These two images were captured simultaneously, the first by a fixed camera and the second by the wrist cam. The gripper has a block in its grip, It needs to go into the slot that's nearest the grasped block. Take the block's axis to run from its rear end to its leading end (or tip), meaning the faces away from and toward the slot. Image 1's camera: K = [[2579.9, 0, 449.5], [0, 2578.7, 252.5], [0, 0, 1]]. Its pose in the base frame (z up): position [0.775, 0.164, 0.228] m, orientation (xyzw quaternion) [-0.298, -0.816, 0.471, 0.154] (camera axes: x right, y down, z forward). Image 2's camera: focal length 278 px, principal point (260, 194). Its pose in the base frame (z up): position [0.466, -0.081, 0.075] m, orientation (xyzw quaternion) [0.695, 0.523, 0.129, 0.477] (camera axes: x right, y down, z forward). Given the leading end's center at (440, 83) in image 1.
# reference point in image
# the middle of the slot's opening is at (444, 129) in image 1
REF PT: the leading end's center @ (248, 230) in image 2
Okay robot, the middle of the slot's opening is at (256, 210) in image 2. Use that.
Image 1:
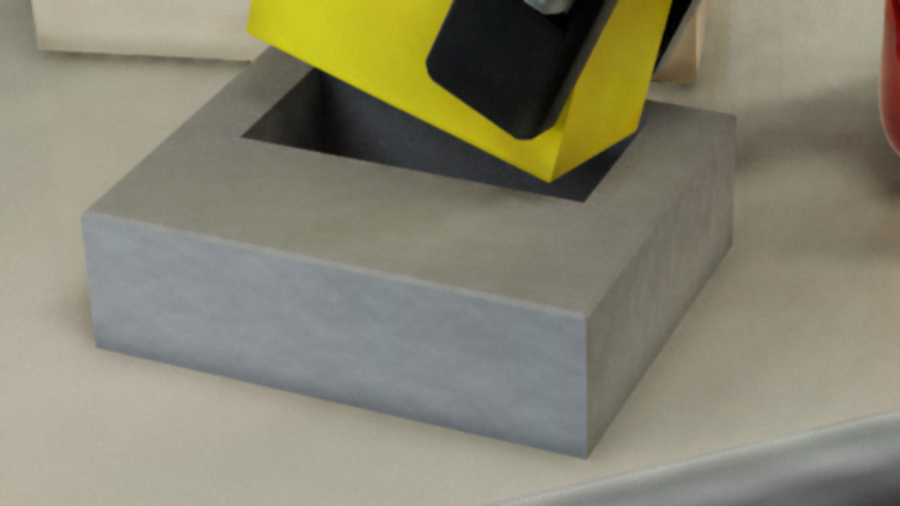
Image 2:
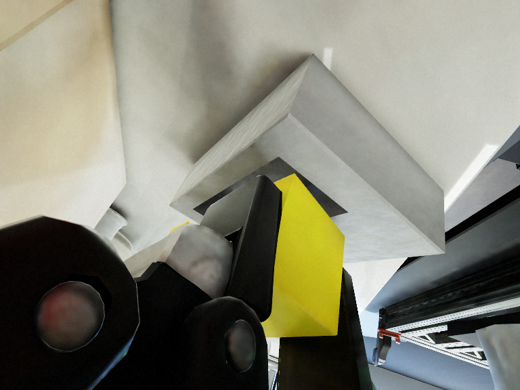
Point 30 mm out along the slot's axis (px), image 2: (226, 287)
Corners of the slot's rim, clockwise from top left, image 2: (192, 209), (278, 156), (348, 212), (244, 240)
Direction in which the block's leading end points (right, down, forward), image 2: [0.27, -0.66, 0.70]
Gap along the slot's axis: 0.0086 m
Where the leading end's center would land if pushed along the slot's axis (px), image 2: (256, 210)
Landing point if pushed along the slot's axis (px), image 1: (441, 129)
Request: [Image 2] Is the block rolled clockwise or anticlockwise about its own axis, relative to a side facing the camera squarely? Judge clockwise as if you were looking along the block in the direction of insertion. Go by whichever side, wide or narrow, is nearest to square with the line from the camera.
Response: Clockwise
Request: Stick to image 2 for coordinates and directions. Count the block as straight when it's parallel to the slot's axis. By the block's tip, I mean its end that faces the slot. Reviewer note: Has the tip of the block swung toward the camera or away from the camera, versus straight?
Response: The tip has swung 14° away from the camera.
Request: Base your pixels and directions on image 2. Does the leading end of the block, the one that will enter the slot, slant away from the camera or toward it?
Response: away
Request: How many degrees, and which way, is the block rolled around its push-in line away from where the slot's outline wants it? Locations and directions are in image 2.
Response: 9° clockwise.
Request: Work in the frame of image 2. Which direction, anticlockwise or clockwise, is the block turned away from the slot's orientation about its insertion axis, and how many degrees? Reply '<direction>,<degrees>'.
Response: clockwise,9
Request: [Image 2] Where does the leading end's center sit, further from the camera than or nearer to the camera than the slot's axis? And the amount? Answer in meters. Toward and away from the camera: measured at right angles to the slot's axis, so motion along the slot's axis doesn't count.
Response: 0.0004 m further
